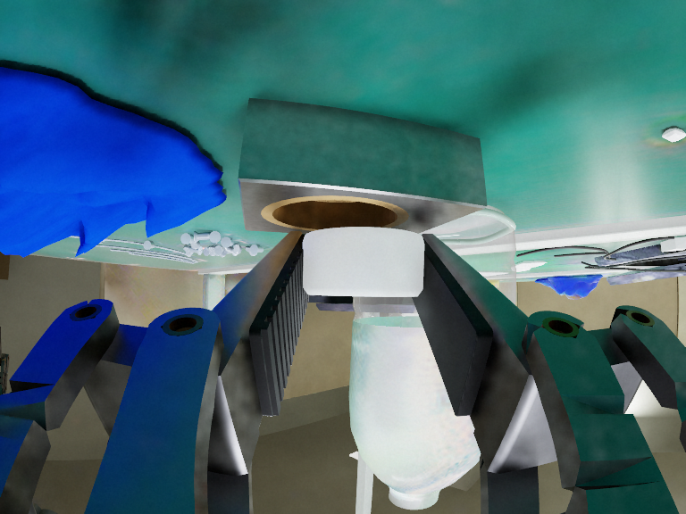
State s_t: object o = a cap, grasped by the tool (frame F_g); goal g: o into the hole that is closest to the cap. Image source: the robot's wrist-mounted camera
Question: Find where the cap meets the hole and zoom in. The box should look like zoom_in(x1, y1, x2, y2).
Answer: zoom_in(240, 80, 550, 390)
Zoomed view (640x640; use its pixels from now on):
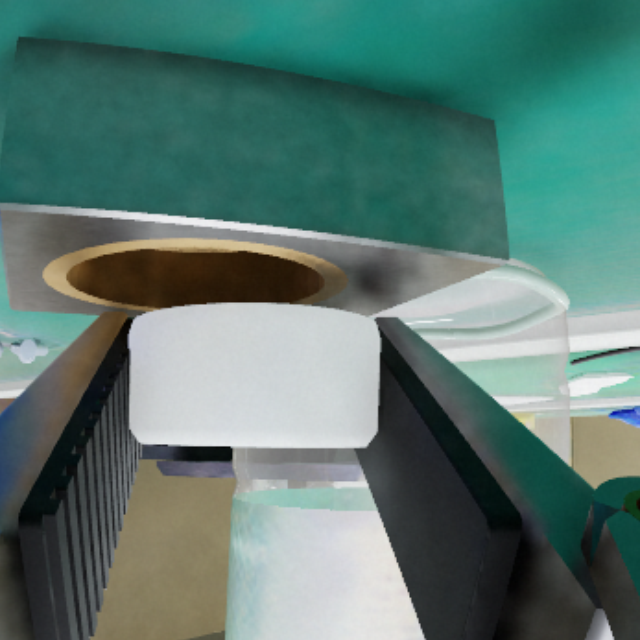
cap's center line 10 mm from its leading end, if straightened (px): (254, 396)
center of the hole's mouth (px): (195, 284)
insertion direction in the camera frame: [0.02, -0.99, 0.12]
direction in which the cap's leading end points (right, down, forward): [0.02, -0.99, 0.11]
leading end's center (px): (254, 326)
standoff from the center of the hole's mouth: 5.7 mm
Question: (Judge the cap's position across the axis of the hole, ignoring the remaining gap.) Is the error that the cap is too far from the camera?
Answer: Yes
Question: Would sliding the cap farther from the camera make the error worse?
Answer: Yes
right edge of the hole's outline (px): (323, 286)
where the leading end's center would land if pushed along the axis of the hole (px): (255, 288)
